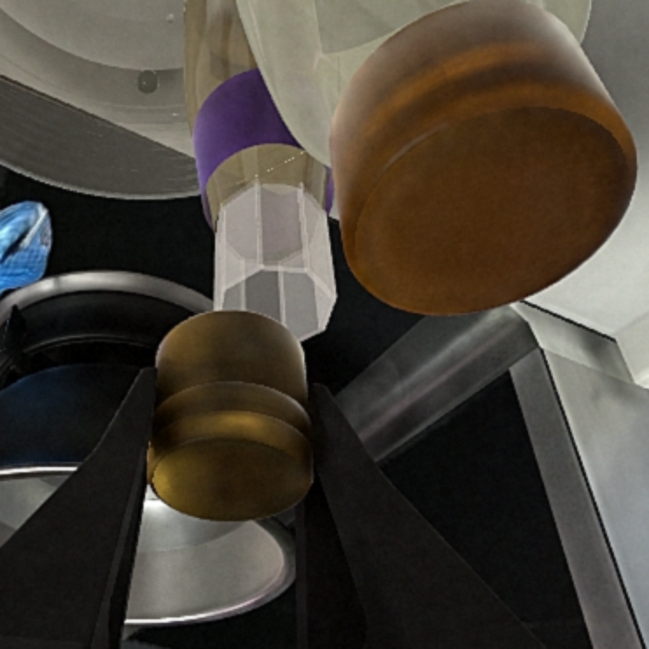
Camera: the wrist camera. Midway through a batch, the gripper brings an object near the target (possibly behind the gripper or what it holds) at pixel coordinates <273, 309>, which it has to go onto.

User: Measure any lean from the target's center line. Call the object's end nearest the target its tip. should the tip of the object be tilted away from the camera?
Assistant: no
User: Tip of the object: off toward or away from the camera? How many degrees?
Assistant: Away, 3°
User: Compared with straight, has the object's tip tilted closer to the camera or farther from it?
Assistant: Farther from the camera.
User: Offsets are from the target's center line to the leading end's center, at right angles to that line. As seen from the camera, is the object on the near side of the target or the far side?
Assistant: far
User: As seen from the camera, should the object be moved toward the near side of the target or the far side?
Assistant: near
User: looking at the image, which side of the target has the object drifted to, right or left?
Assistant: left
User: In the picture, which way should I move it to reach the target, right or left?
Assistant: right
